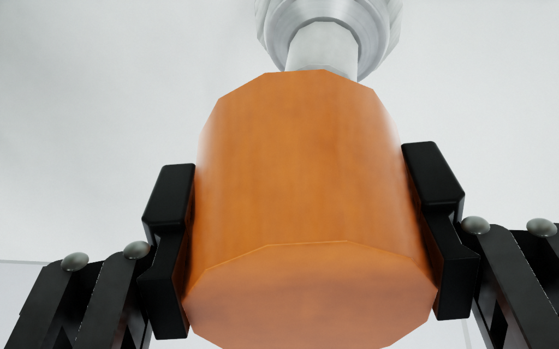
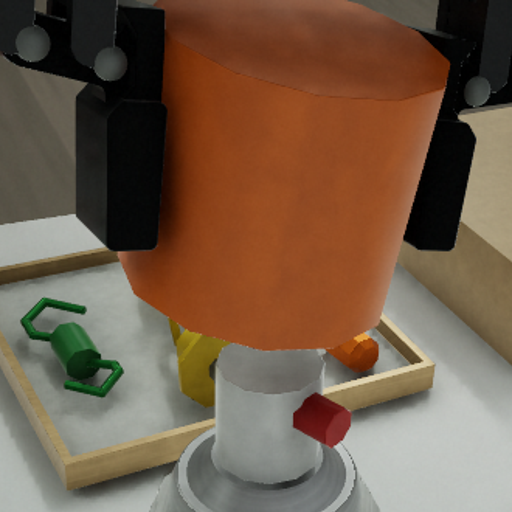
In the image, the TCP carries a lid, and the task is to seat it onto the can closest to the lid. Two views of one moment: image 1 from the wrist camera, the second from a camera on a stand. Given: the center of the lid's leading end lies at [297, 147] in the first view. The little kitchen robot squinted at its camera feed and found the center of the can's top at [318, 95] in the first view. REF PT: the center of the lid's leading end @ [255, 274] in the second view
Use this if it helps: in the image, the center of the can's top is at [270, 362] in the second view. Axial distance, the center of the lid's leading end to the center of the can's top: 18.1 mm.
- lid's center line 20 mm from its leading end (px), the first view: [302, 219]
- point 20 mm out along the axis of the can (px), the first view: [311, 151]
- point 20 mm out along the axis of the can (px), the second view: [273, 259]
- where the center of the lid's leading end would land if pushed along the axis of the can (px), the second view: [253, 367]
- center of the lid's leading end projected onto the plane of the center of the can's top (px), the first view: [305, 97]
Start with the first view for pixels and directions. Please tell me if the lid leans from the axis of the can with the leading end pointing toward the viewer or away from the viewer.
toward
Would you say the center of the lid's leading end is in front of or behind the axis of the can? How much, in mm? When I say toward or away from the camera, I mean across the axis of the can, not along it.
1.0 mm behind
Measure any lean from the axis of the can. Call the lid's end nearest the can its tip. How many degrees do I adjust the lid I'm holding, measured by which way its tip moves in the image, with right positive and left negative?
9°
